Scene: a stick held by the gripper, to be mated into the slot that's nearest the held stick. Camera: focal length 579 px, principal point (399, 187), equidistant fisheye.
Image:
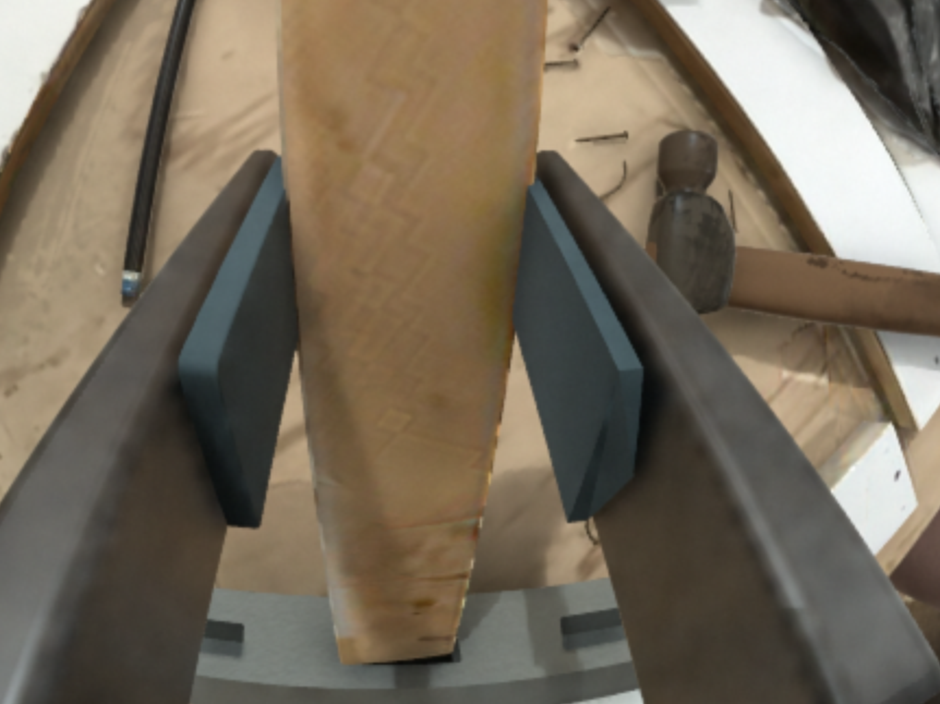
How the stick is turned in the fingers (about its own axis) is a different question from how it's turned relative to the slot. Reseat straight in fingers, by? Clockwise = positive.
+7°

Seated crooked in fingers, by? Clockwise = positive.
-7°

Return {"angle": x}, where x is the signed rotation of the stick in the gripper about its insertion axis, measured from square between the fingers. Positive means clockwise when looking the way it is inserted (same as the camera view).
{"angle": -7}

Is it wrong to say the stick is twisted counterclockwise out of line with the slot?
No

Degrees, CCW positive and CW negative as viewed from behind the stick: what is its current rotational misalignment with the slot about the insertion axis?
6°

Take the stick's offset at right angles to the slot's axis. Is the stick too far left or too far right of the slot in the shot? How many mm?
Left, 2.5 mm

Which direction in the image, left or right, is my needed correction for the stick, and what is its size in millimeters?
Right, 2.5 mm

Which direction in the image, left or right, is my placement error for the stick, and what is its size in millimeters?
Left, 2.5 mm
